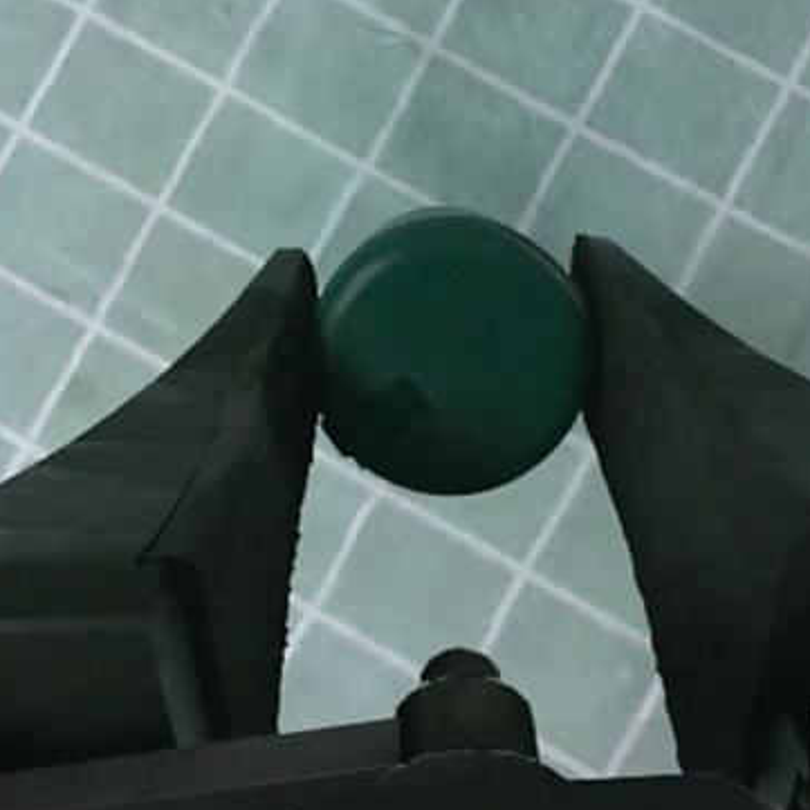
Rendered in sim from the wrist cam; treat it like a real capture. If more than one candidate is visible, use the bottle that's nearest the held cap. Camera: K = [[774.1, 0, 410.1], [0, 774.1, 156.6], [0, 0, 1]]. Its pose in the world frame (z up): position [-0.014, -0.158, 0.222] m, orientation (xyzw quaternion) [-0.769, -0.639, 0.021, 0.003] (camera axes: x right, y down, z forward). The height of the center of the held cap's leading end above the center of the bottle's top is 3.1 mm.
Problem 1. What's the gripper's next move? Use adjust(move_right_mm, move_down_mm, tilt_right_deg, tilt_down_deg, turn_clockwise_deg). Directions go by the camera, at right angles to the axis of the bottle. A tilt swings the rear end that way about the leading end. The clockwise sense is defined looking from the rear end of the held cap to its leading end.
adjust(-1.6, 14.4, 0, -8, 0)
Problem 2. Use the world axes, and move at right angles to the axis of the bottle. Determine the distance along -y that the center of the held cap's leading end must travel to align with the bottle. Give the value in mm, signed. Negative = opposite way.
4.2
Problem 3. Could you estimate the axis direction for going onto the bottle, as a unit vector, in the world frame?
[0.00, 0.00, -1.00]
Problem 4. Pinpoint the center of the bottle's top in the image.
(433, 399)
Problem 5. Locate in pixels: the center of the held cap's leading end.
(443, 311)
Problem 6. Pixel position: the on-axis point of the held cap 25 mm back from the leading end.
(446, 373)
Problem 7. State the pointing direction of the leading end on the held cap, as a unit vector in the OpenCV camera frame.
[0.02, -0.11, 0.99]
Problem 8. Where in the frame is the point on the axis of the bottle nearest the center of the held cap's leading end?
(433, 405)
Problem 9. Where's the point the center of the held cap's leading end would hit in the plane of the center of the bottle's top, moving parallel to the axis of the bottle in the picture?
(442, 308)
